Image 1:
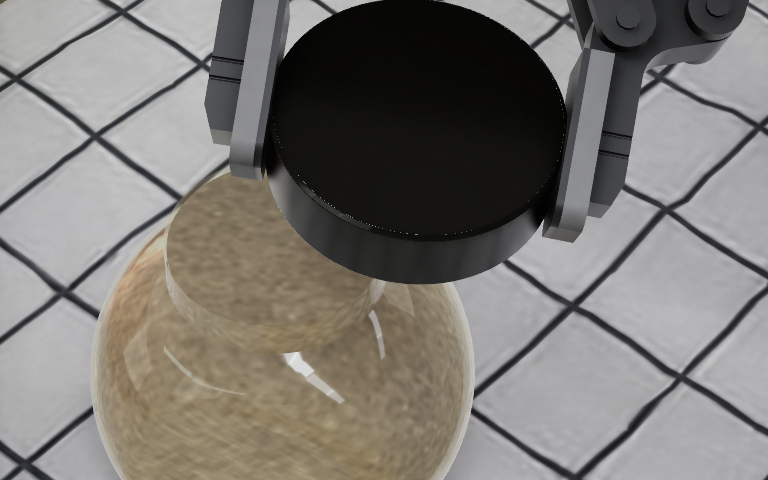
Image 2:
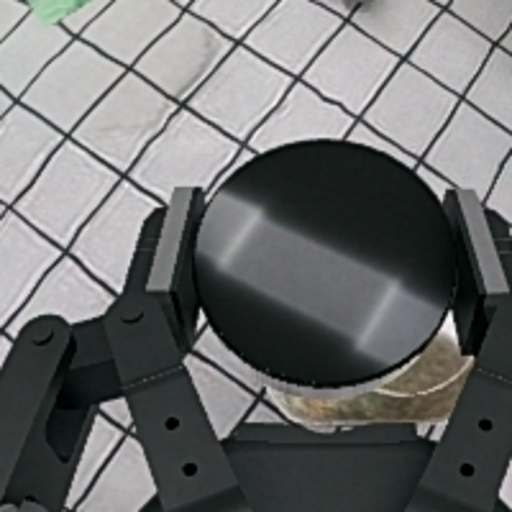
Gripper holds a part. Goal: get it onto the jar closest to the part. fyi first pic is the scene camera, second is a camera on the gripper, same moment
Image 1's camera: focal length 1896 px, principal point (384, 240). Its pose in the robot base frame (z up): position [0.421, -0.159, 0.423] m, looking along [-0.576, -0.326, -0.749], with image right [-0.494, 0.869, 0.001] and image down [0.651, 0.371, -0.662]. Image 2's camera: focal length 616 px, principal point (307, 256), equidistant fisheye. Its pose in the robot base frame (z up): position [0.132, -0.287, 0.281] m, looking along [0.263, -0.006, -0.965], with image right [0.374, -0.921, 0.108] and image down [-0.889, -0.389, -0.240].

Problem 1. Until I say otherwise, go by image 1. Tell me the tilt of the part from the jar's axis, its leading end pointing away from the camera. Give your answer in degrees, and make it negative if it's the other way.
9

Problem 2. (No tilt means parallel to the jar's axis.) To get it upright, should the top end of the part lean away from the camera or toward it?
away

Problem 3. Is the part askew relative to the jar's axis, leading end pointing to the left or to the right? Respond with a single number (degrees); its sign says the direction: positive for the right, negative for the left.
-5

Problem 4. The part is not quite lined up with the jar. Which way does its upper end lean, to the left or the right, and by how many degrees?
To the right, 5°

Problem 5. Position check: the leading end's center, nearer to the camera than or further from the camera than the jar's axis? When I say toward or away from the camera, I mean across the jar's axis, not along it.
nearer

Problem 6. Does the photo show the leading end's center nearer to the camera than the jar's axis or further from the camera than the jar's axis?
nearer

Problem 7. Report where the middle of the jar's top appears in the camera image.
(275, 238)

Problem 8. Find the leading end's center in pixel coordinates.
(410, 161)

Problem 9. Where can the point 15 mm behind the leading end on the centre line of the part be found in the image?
(418, 119)

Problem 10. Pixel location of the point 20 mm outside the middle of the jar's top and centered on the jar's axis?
(271, 179)

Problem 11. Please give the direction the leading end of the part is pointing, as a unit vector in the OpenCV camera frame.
[-0.09, 0.54, 0.84]

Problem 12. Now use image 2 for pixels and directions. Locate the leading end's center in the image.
(324, 277)

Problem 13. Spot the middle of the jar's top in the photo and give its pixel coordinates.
(408, 312)

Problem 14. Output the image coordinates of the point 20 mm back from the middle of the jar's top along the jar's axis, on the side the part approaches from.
(427, 301)

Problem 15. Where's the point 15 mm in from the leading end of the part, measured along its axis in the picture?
(325, 256)

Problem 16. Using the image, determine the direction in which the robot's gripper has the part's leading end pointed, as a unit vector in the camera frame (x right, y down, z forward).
[0.00, 0.37, 0.93]

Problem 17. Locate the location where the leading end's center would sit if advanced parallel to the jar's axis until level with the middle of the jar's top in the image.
(309, 300)

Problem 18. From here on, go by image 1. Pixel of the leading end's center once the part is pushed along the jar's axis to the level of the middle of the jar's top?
(409, 263)

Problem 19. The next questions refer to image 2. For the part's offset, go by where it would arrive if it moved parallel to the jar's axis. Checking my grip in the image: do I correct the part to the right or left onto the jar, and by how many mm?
Right, 31.7 mm

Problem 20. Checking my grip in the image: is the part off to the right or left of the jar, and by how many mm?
Left, 31.7 mm

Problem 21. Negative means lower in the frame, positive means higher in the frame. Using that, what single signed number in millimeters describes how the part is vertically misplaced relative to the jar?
+3.5 mm

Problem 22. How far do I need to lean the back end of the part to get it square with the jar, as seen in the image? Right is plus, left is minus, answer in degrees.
6°

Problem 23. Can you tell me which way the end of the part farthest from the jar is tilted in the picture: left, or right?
Left
